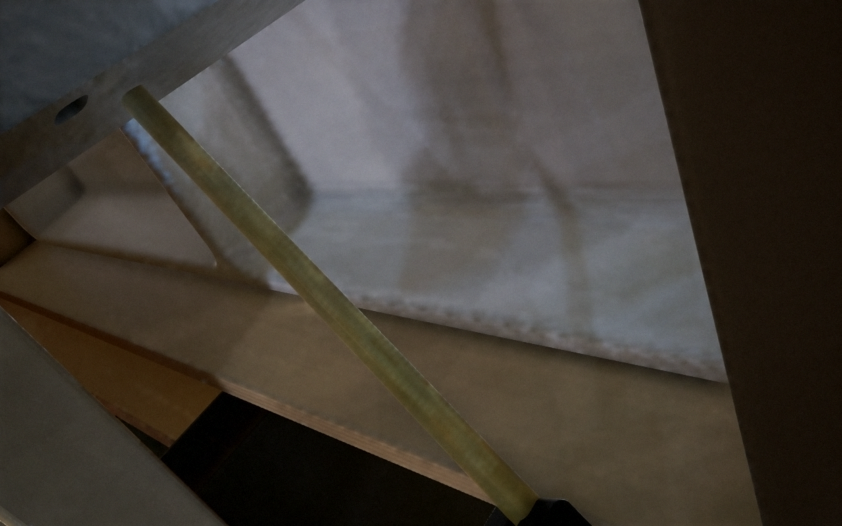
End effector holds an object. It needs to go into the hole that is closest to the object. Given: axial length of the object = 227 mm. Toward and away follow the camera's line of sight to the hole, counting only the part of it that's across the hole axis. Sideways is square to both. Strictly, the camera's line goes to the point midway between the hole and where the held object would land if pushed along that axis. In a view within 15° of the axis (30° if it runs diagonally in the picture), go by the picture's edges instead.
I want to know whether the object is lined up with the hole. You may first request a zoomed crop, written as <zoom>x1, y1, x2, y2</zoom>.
<zoom>20, 0, 280, 260</zoom>
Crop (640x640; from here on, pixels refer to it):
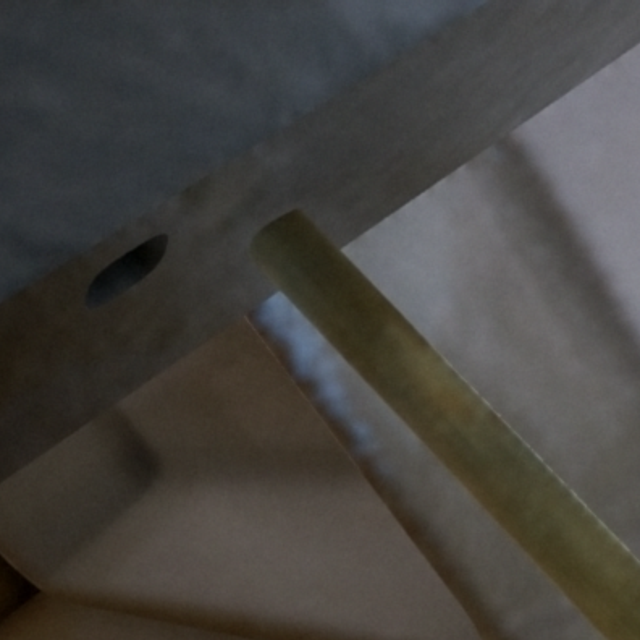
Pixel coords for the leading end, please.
(275, 233)
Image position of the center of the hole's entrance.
(126, 271)
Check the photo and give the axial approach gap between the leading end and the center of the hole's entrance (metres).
0.0017 m
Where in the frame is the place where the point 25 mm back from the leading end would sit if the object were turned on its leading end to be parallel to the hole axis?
(559, 526)
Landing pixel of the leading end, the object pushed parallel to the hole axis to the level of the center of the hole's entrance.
(255, 212)
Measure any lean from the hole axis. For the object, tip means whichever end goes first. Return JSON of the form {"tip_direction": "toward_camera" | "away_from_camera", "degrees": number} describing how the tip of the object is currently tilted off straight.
{"tip_direction": "away_from_camera", "degrees": 5}
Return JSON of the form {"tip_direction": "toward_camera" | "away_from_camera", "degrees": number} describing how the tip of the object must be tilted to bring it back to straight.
{"tip_direction": "toward_camera", "degrees": 5}
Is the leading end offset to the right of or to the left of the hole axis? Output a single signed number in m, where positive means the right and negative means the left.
0.0078
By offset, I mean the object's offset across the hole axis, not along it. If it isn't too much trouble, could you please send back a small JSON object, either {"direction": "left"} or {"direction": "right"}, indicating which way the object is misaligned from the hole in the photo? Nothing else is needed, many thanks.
{"direction": "right"}
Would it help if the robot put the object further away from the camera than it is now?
No
